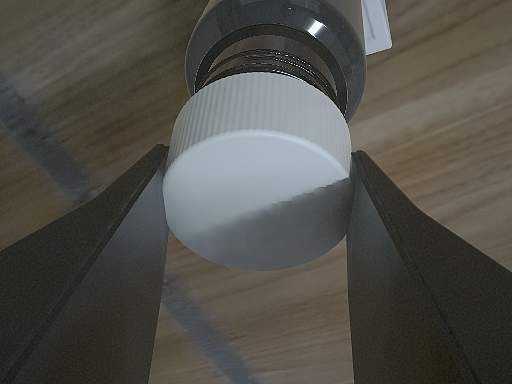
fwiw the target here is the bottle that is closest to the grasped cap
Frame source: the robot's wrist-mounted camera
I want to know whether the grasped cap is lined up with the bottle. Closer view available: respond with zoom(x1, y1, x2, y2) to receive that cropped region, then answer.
zoom(90, 10, 400, 320)
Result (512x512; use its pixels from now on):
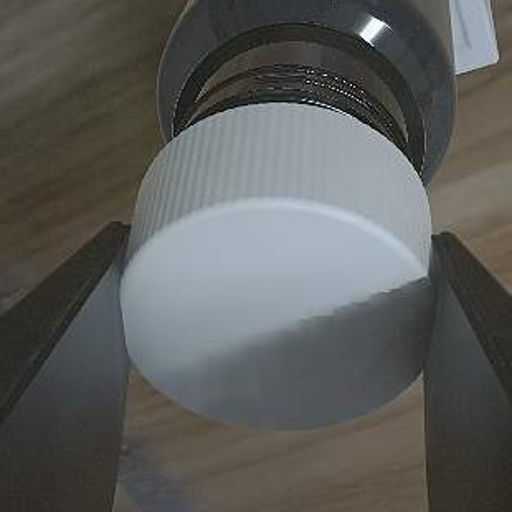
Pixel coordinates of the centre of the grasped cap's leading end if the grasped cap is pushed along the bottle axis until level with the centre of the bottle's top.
[286, 209]
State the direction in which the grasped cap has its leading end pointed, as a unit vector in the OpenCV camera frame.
[0.04, -0.69, 0.72]
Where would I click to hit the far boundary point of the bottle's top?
[263, 308]
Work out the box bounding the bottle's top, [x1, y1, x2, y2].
[159, 91, 411, 310]
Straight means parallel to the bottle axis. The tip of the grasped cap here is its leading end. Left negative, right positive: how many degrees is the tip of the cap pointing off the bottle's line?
-5.2°
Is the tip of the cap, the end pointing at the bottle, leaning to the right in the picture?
No
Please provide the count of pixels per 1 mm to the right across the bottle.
7.6
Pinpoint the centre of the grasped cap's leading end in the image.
[282, 228]
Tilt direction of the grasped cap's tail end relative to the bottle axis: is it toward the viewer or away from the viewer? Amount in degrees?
6.0° away
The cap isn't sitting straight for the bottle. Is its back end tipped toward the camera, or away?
Away
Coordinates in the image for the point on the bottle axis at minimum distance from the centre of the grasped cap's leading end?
[279, 228]
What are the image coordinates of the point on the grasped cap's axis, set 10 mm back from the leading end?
[279, 281]
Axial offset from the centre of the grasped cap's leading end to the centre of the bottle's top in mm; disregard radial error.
4.7 mm
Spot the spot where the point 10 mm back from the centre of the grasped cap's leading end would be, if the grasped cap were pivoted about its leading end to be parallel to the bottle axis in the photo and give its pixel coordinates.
[273, 273]
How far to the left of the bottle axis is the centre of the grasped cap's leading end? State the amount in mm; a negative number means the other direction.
-0.3
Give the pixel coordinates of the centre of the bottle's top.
[283, 209]
